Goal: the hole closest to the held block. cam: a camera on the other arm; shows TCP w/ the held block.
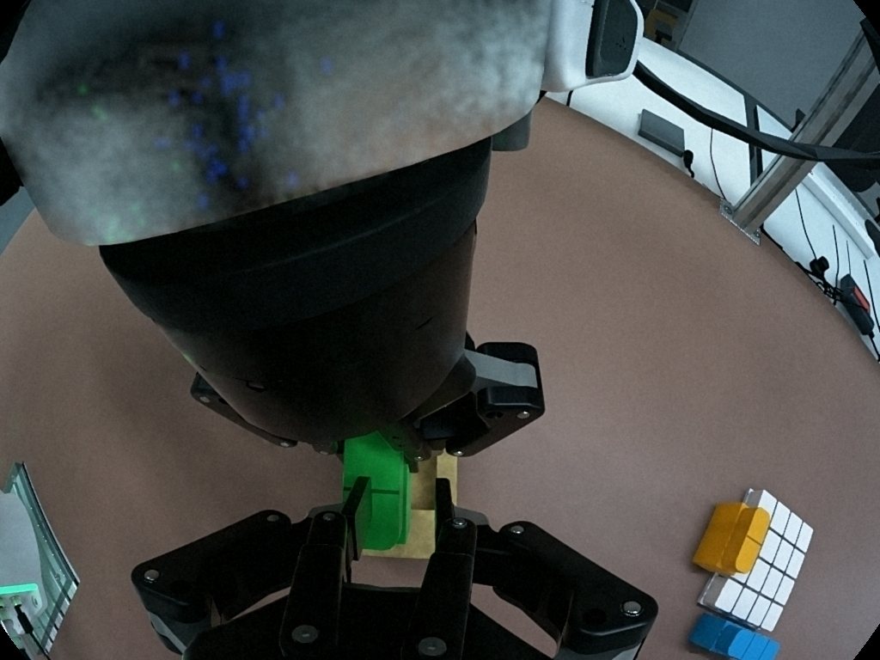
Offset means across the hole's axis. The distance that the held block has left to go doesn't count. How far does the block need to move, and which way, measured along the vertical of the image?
11 mm toward the top

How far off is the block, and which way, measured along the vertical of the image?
11 mm toward the bottom

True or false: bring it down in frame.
False

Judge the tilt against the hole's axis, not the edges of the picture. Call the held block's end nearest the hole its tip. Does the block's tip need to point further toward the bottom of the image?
Yes

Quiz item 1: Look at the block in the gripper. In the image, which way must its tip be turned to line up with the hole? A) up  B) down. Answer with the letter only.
B

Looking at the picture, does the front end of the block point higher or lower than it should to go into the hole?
higher

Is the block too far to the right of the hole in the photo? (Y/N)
N
